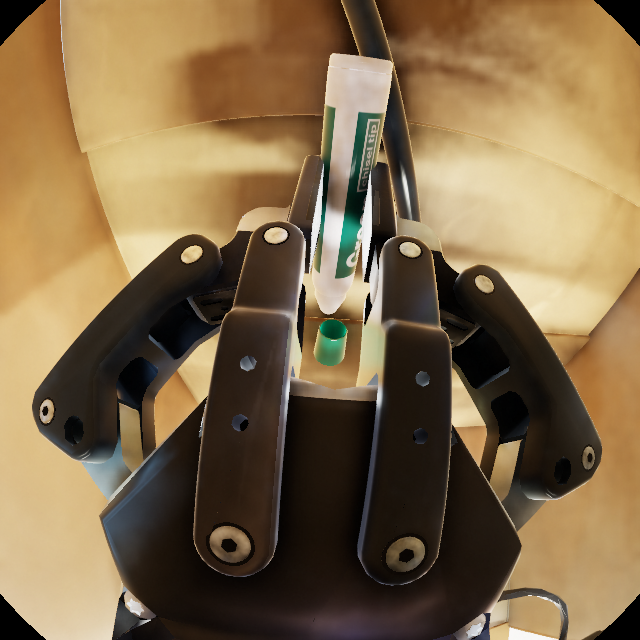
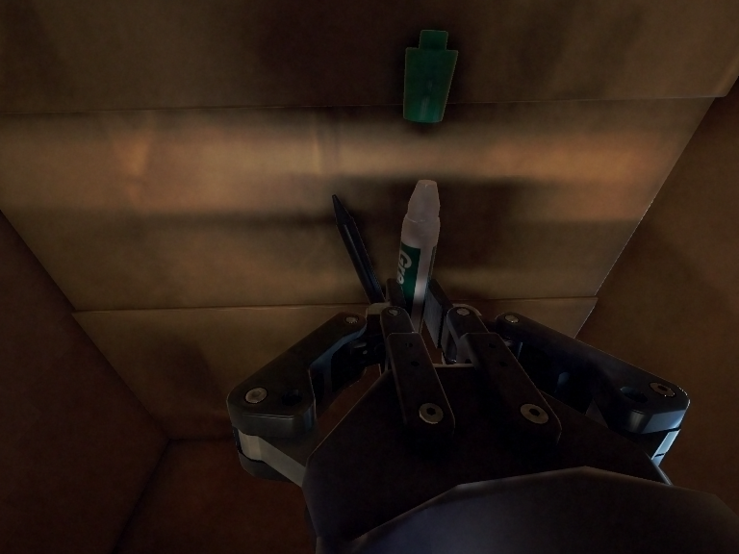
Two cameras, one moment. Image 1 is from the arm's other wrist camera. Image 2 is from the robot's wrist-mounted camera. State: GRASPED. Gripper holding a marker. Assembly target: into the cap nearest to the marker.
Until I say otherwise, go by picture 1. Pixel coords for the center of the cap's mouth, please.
(333, 329)
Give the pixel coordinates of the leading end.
(328, 307)
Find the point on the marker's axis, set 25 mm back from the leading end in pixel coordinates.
(333, 269)
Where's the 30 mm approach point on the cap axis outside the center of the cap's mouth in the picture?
(339, 288)
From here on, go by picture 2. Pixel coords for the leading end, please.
(427, 182)
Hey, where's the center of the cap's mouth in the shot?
(422, 118)
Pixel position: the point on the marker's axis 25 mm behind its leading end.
(419, 233)
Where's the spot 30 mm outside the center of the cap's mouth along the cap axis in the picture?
(412, 188)
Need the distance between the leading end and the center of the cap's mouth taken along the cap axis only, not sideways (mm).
23.8 mm
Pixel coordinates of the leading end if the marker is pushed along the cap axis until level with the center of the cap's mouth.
(437, 123)
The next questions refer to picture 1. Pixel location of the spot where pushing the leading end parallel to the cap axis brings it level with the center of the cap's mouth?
(324, 339)
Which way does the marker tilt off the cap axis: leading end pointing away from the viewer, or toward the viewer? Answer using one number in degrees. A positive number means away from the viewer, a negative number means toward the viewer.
6
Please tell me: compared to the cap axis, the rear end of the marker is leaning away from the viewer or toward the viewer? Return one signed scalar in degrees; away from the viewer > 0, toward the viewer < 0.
-6
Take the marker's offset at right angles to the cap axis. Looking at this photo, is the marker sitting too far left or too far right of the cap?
It's sitting too far left.
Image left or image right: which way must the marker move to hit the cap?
Image right
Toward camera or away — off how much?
8.3 mm toward the camera.
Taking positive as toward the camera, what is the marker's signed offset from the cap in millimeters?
+8.3 mm
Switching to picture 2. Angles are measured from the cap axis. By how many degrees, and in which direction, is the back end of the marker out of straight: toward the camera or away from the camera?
6°, toward the camera
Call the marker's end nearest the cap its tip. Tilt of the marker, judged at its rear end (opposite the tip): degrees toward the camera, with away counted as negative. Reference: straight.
6°
